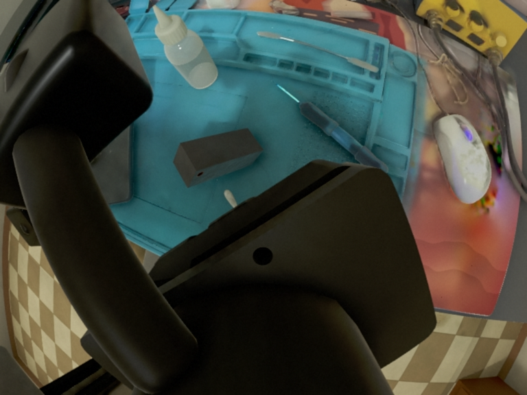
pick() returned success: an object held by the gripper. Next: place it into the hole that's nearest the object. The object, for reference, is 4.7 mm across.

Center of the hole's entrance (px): (200, 174)
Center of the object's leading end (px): (225, 190)
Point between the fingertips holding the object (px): (252, 234)
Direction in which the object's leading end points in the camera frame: [-0.53, -0.84, 0.15]
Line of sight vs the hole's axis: 69 deg
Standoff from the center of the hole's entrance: 24.0 mm
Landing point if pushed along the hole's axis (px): (207, 161)
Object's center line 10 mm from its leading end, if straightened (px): (233, 202)
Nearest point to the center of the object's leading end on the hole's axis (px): (216, 201)

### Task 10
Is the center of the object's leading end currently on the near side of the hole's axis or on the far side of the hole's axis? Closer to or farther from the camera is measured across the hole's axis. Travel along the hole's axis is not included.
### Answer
Near side

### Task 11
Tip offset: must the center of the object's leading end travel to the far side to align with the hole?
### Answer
Yes

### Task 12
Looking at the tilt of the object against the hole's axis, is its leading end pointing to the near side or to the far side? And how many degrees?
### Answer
Hard to tell from this view: somewhere between 23 deg to the near side and 15 deg to the far side. I'd look again from closer, or from another side.

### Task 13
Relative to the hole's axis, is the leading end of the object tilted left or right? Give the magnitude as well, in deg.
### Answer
2 deg right

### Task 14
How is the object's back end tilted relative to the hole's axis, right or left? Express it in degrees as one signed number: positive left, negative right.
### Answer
2
